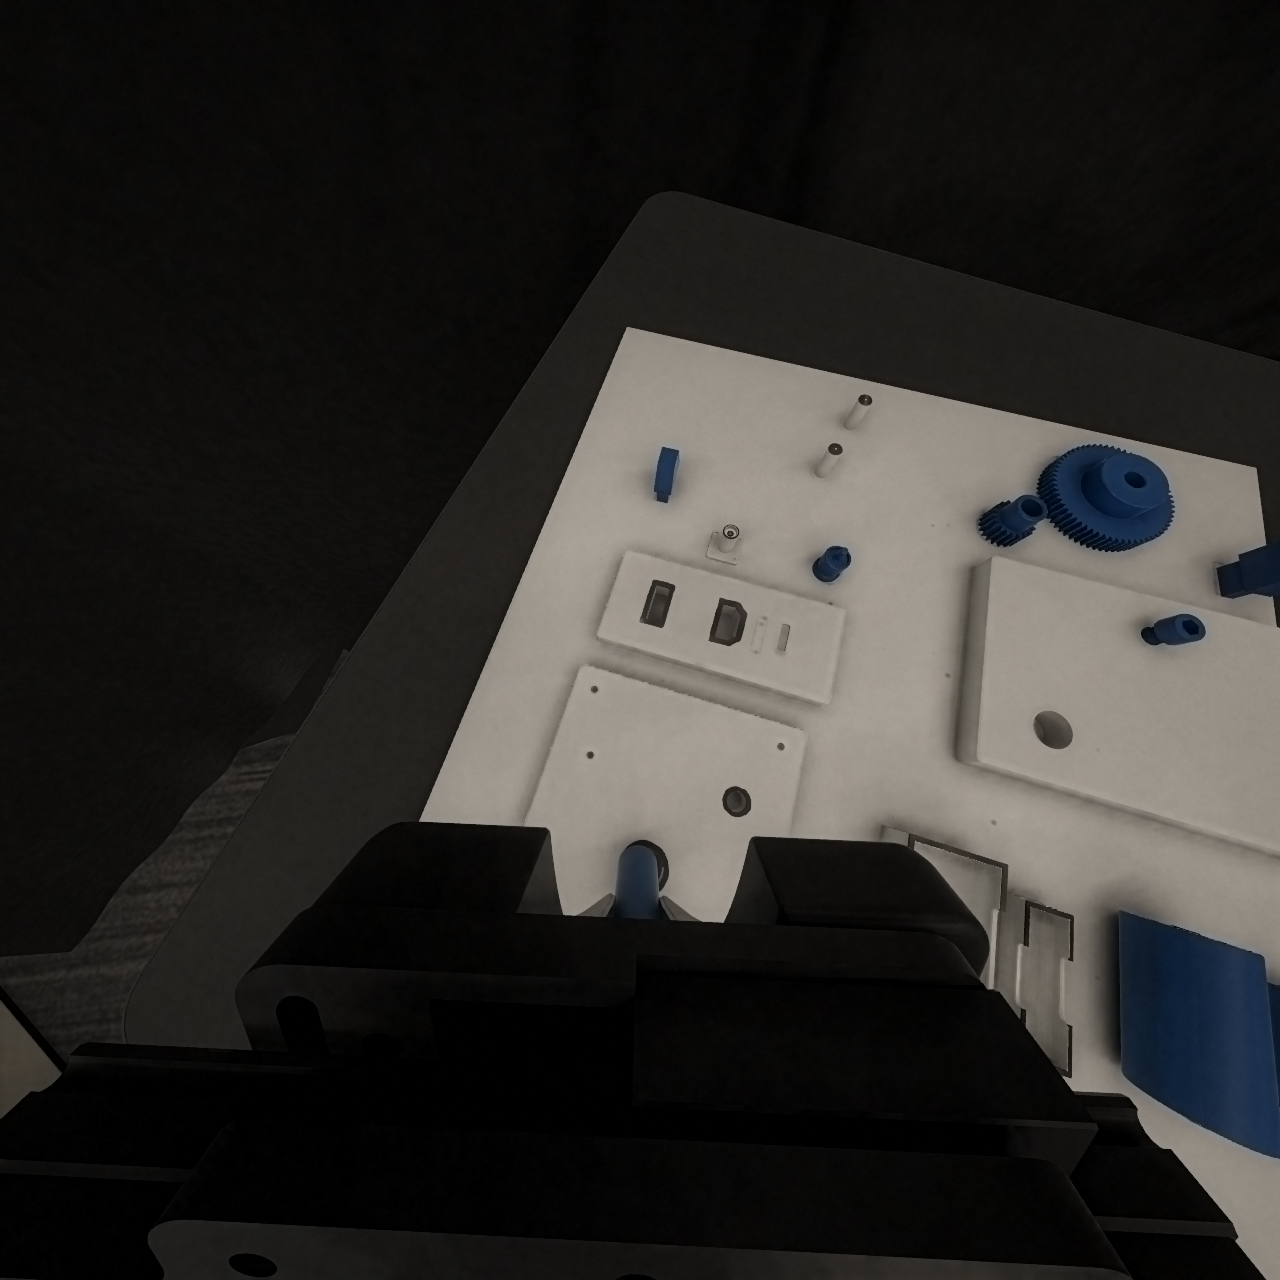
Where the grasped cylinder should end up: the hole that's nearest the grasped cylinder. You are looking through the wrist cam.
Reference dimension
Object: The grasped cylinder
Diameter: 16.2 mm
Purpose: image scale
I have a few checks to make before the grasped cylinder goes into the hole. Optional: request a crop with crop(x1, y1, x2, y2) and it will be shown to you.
crop(550, 810, 710, 970)
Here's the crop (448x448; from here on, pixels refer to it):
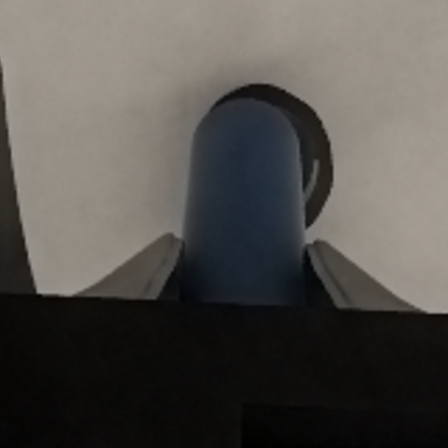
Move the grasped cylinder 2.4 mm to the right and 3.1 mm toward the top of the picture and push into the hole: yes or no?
No. That move goes the wrong way. Swing the grasped cylinder's tail end 15° toward the top of the picture, pivoting on its leading end. Shift the grasped cylinder 2.4 mm to the right and 3.1 mm toward the bottom of the picture. Then slide it straight in.
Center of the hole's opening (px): (261, 165)
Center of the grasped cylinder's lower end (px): (245, 151)
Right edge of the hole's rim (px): (318, 165)
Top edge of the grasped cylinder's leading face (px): (245, 96)
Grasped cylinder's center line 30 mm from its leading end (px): (242, 282)
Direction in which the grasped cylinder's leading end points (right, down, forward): [0.01, 0.02, 1.00]
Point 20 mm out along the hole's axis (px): (261, 204)
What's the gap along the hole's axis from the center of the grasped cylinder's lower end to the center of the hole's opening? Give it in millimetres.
Hard to tell when looking along the axis: roughly 0 to 20 mm. A look from the side would settle it.
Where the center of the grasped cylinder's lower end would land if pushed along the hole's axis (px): (245, 143)
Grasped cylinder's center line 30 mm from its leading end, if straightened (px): (242, 212)
